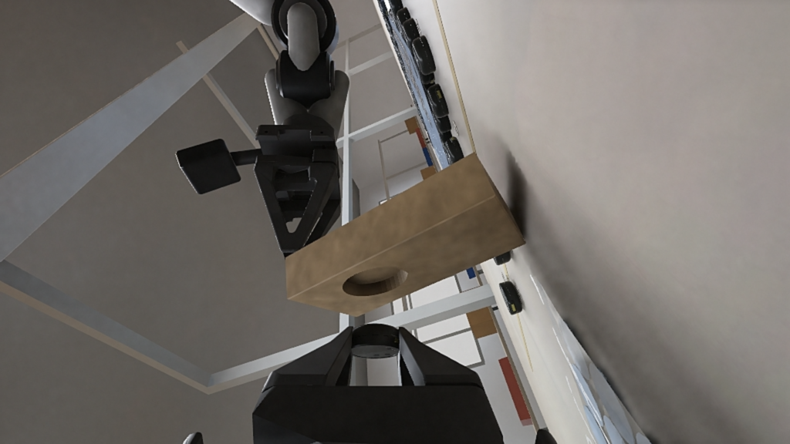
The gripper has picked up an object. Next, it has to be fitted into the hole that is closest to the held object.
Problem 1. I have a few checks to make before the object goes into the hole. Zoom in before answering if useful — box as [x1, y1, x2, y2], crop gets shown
[300, 210, 460, 370]
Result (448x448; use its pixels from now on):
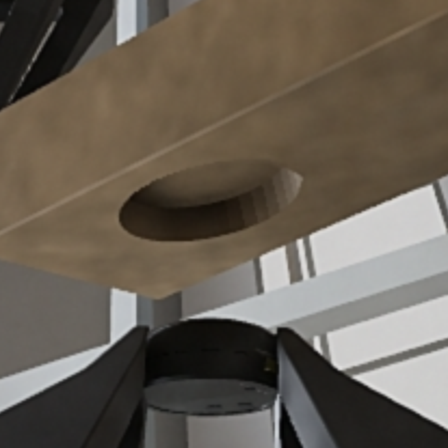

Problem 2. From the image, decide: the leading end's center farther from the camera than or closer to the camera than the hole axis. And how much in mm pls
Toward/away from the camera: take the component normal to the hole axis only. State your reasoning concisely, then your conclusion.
Leading end at (210, 332), hole at (212, 203)
Gap along the axis ≈ 18.1 mm
Pushed straight in, it lands at (194, 246)
Its miss has a component of 38.6 px farther from the camera
Scale that way ≈ 1.92 px/mm
Offset = 38.6 / 1.92 = 20.1 mm
Final answer: farther, 20.1 mm

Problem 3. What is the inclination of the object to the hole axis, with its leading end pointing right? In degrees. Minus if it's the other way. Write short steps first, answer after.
Leading end at (210, 332)
10 mm back along its center line: (209, 384)
If it were straight, that would be at (219, 383)
The difference has a component of 10.2 px left
At about 5.28 px/mm, that's 10.2 / 5.28 = 1.9 mm
Its tail end leans asin(1.9 / 10) = 11° that way, so its leading end points right
Final answer: +11

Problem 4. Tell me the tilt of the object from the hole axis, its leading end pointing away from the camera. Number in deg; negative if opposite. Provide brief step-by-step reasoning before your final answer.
Leading end at (210, 332)
10 mm back along its center line: (209, 384)
If it were straight, that would be at (219, 383)
The difference has a component of 0.4 px closer to the camera
At about 1.25 px/mm, that's 0.4 / 1.25 = 0.3 mm
Its tail end leans asin(0.3 / 10) = 2° that way, so its leading end points farther from the camera
Final answer: +2

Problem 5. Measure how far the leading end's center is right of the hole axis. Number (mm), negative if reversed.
-5.0

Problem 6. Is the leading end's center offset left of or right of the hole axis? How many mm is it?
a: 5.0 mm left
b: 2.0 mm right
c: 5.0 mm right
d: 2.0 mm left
a
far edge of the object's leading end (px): (214, 351)
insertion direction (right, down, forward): [-0.21, -0.82, 0.54]
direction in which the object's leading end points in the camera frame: [-0.02, -0.82, 0.57]
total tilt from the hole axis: 11°
